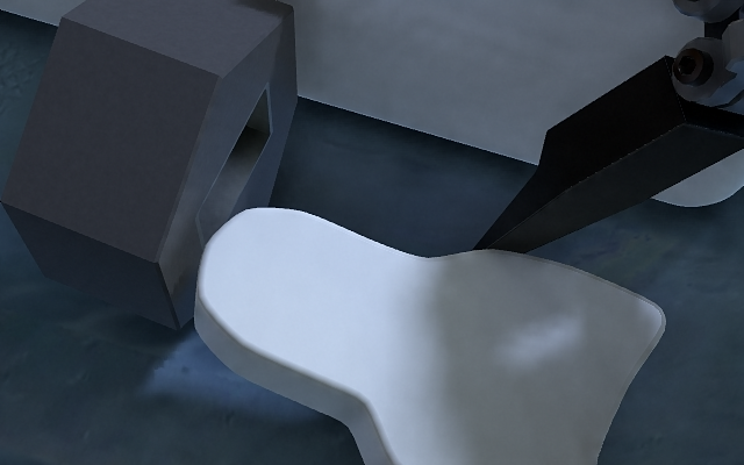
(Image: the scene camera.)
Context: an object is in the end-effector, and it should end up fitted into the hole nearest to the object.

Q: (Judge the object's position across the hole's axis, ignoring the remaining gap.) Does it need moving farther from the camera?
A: Yes.
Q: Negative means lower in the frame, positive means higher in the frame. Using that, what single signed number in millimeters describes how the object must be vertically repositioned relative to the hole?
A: +18.2 mm
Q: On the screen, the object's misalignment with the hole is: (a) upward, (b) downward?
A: (b) downward
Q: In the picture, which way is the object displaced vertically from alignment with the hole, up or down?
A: Down
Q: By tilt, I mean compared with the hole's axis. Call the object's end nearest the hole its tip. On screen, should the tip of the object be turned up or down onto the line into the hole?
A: down
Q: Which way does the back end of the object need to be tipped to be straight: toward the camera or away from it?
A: The back end needs to be tipped toward the camera.
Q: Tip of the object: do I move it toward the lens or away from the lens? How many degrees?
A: Away from the lens, 7°
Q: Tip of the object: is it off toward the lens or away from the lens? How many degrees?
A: Toward the lens, 7°
